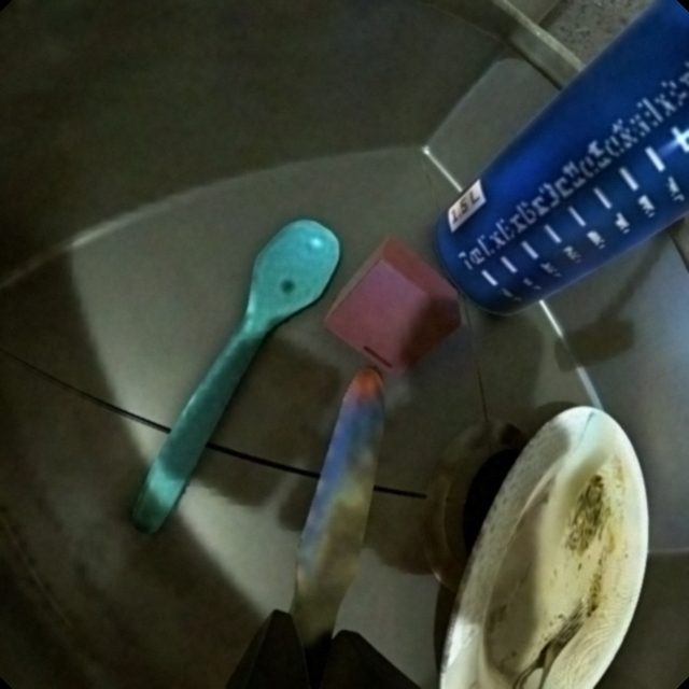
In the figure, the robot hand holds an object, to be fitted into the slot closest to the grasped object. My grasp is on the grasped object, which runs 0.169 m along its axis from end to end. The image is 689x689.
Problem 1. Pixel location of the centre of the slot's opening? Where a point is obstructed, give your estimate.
(378, 357)
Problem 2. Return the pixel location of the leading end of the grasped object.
(373, 370)
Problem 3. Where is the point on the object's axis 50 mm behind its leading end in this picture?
(347, 477)
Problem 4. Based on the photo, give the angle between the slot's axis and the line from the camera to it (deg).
38°
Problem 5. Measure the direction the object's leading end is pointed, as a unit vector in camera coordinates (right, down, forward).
[0.21, -0.57, 0.79]
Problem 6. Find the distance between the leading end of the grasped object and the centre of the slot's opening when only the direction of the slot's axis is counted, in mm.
12.7 mm
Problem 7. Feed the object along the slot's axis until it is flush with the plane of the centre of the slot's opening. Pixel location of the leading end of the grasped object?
(378, 352)
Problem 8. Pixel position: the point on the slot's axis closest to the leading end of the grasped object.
(373, 376)
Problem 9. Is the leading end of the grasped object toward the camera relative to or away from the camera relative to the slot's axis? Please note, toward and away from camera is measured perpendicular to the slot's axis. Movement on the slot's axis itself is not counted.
Toward
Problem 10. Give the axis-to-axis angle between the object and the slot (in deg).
1°
